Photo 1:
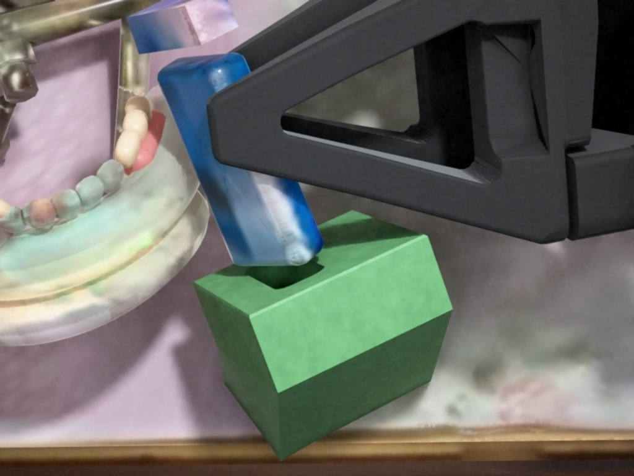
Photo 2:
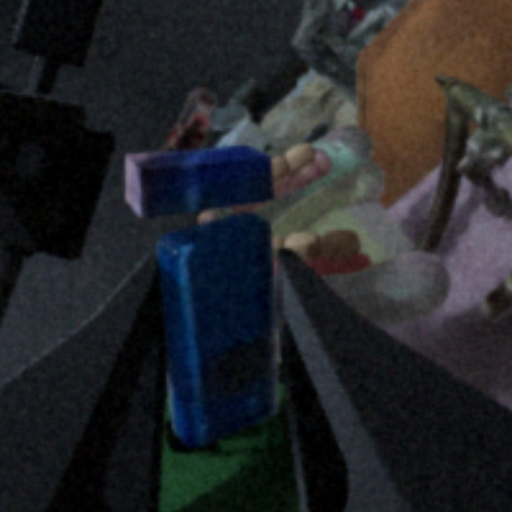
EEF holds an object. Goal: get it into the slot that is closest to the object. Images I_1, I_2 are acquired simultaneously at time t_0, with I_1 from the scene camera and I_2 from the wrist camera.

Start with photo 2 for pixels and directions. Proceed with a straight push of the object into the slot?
No. Turn the object 24° clockwise, as seen from its rear end. Then slide it straight in.
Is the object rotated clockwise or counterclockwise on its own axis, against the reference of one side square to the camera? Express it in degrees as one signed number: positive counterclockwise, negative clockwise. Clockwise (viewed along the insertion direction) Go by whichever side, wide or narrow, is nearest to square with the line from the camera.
34
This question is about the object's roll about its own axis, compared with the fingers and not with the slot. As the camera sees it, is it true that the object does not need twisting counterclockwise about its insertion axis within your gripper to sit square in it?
Yes
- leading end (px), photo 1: (280, 261)
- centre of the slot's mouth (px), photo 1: (283, 269)
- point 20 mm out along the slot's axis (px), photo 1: (254, 191)
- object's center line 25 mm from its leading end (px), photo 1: (240, 164)
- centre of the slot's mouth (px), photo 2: (224, 431)
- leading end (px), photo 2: (225, 425)
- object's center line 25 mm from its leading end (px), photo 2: (228, 341)
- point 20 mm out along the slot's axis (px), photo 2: (227, 368)
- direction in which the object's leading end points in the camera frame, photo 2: [-0.03, 0.97, 0.25]
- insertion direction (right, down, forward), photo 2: [-0.04, 0.96, 0.27]
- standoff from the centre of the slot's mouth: 2.2 mm
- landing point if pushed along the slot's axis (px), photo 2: (224, 431)
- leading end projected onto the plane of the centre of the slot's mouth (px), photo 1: (283, 269)
